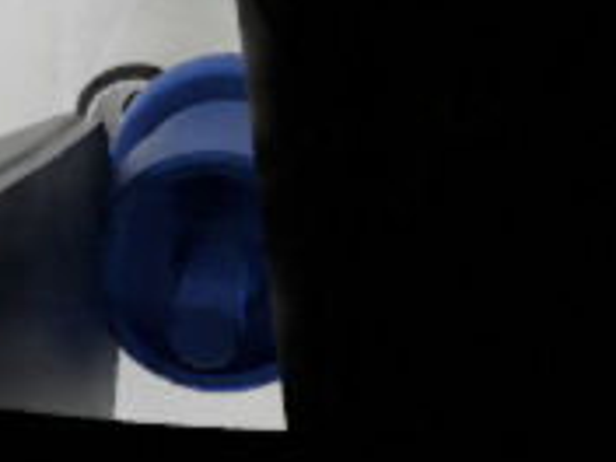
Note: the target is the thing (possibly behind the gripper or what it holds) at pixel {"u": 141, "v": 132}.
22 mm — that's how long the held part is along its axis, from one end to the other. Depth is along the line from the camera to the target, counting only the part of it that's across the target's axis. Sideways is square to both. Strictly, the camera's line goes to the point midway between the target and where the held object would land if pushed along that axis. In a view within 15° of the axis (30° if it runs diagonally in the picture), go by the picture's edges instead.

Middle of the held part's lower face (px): (235, 169)
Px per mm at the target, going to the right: 17.0
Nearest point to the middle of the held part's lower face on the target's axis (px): (136, 142)
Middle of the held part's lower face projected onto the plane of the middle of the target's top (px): (239, 160)

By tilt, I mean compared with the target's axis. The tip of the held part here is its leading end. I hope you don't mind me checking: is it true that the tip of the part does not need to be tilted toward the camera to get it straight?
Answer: No

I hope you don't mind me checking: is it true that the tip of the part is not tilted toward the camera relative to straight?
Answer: Yes

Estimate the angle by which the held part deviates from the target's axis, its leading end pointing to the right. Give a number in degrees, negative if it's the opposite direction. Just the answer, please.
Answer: -4
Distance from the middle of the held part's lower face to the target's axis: 6 mm
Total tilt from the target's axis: 10°
